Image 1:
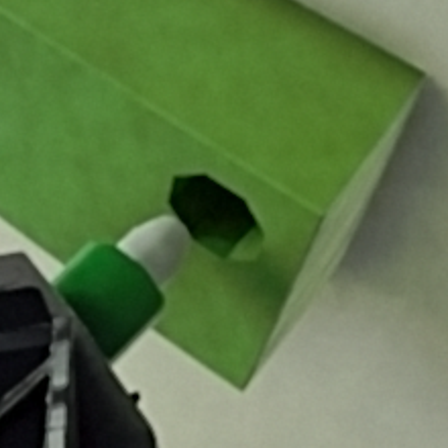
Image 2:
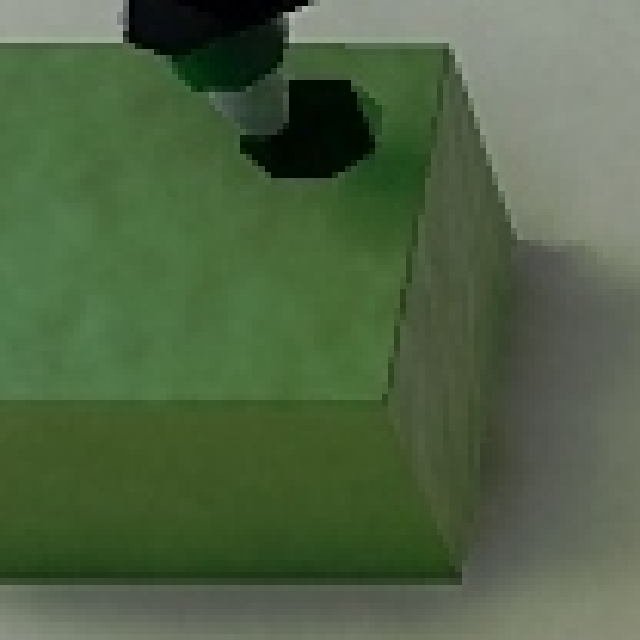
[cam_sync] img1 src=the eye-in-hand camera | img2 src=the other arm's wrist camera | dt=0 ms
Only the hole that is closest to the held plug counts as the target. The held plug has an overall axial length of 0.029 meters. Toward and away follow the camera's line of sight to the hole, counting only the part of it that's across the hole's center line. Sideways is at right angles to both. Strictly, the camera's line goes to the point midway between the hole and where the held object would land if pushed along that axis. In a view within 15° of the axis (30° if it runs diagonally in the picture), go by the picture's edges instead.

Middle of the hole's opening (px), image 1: (215, 218)
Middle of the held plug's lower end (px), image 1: (176, 230)
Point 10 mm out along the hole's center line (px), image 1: (164, 274)
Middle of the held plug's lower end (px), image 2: (265, 121)
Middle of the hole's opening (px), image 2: (311, 128)
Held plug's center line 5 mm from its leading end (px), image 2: (245, 81)
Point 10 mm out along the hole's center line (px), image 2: (278, 47)
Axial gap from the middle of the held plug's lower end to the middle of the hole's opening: 3 mm
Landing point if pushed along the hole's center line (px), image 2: (275, 144)
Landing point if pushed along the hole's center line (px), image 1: (190, 214)
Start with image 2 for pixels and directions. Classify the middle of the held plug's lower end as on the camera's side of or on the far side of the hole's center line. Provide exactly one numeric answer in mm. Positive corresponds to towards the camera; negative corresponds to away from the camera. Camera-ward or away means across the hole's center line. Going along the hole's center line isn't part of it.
1
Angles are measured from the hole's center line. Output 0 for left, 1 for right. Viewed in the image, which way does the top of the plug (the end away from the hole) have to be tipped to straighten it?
1
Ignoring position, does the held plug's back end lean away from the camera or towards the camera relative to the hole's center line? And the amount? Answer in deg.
0°
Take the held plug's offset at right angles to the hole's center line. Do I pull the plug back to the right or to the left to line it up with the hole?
right
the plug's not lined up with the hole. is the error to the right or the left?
to the left
